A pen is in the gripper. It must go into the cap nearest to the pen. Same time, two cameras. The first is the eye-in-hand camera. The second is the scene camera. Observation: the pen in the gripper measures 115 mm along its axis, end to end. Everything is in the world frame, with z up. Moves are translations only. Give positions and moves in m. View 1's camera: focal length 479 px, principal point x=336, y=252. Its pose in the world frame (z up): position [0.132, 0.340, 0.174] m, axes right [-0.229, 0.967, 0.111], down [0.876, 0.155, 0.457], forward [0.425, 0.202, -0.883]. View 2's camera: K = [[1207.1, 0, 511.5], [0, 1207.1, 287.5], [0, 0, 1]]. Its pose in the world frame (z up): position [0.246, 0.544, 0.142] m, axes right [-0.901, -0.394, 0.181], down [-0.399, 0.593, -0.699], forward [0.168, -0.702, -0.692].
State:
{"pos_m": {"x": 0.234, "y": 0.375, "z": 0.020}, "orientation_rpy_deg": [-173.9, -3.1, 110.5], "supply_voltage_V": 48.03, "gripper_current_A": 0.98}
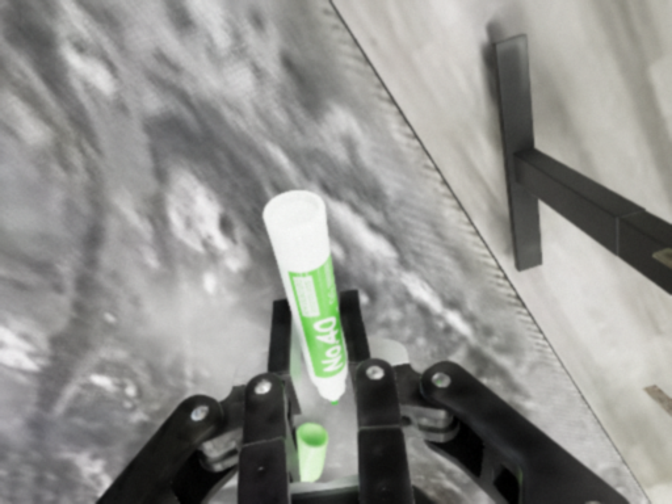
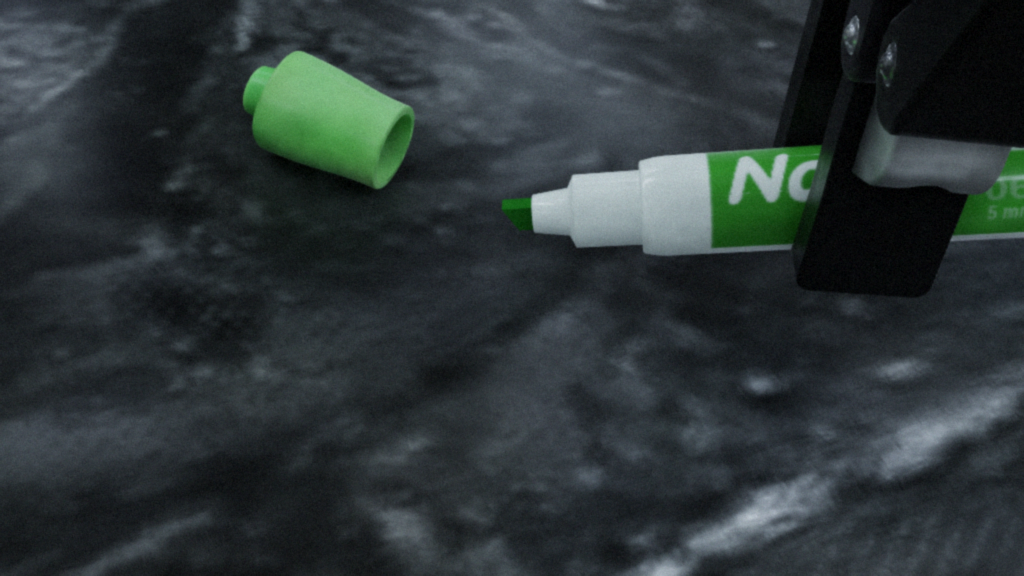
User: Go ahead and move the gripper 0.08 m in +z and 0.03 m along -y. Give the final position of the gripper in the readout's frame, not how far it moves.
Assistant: {"x": 0.234, "y": 0.345, "z": 0.100}
